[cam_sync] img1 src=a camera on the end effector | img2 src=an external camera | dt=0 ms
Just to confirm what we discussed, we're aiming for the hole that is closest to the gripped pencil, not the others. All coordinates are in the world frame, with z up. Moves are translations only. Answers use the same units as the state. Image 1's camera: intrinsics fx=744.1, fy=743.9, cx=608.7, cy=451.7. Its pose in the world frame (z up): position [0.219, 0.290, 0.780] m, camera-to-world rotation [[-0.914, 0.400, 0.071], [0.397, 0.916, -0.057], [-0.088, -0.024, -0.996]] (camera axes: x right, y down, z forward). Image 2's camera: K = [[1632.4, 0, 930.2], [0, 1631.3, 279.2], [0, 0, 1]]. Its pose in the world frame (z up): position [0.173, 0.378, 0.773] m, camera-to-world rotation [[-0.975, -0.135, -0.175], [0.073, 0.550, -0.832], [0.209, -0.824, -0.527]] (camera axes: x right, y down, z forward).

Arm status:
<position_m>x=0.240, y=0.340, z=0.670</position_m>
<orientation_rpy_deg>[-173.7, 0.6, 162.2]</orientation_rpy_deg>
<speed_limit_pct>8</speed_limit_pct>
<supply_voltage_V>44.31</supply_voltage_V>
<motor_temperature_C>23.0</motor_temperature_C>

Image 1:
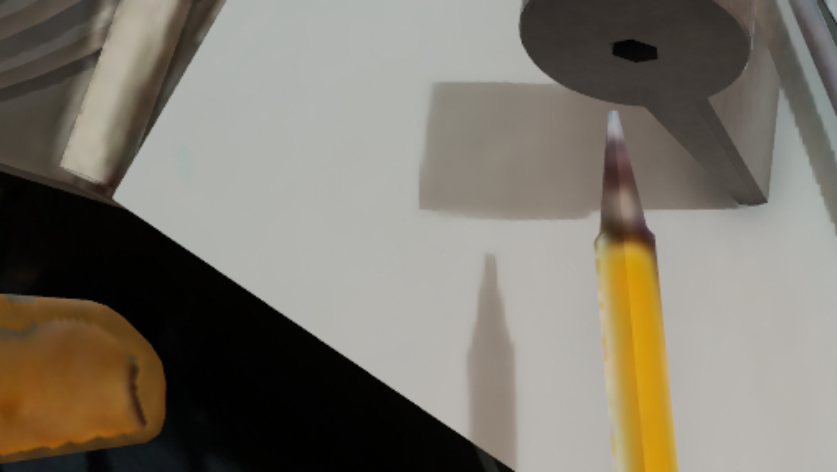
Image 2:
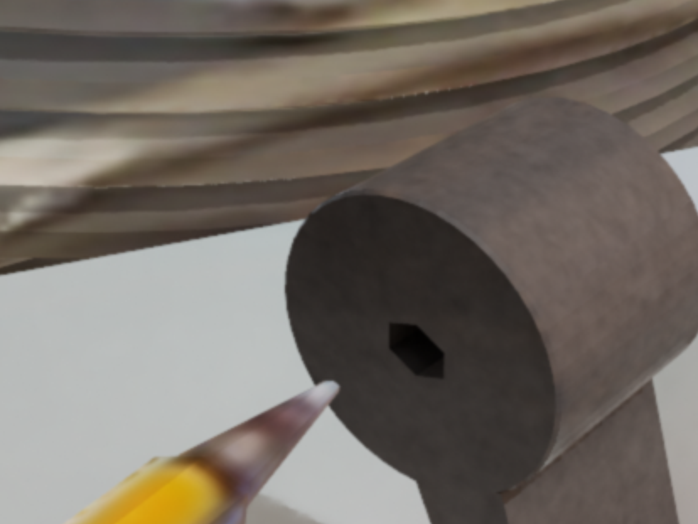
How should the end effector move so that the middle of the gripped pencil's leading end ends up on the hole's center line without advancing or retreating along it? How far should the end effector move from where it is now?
x=-0.002, y=0.001, z=0.000
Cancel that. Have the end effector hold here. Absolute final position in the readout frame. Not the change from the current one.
x=0.240, y=0.340, z=0.670
